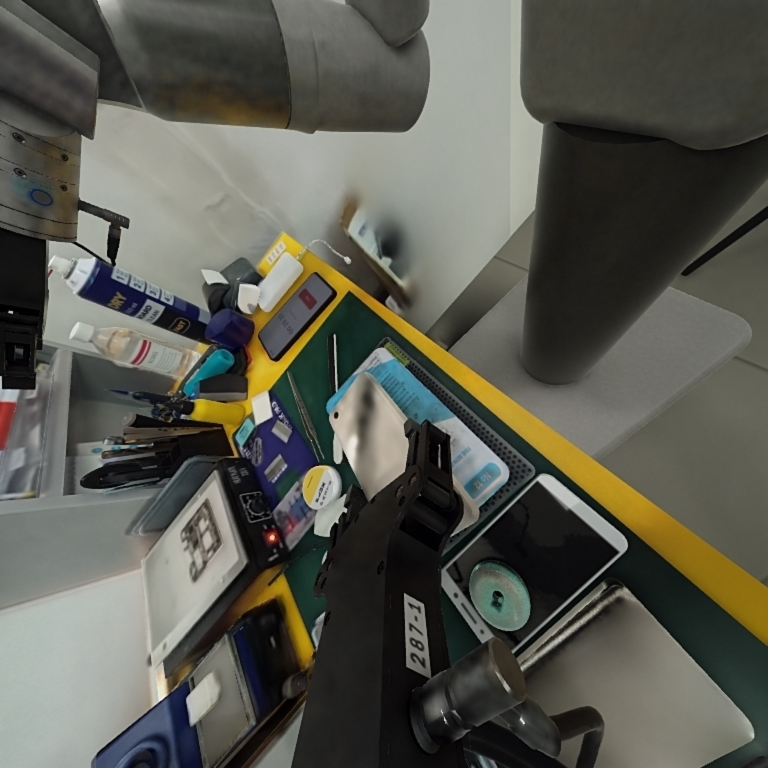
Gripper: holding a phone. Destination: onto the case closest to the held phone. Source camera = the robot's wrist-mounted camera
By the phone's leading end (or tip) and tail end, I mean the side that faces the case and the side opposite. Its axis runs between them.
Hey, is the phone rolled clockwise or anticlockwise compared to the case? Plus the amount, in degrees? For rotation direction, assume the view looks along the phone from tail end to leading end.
0°

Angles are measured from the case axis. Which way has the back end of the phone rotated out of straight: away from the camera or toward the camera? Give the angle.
Away from the camera, 14°

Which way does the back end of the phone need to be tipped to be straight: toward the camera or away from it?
The back end needs to be tipped toward the camera.

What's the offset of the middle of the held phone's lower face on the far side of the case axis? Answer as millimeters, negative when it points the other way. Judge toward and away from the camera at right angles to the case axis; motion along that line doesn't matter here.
-10.7

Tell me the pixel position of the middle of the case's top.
(398, 433)

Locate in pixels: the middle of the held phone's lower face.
(387, 452)

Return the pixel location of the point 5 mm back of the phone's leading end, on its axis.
(383, 451)

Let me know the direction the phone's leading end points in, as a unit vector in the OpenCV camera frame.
[0.64, 0.25, 0.72]

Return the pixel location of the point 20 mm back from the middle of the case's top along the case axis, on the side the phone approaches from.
(390, 431)

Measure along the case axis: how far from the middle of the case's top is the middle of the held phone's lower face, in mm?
42.2 mm

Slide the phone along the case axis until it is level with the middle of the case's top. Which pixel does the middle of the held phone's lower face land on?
(406, 453)

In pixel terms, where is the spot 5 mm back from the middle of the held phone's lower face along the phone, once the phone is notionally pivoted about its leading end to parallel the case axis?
(384, 452)
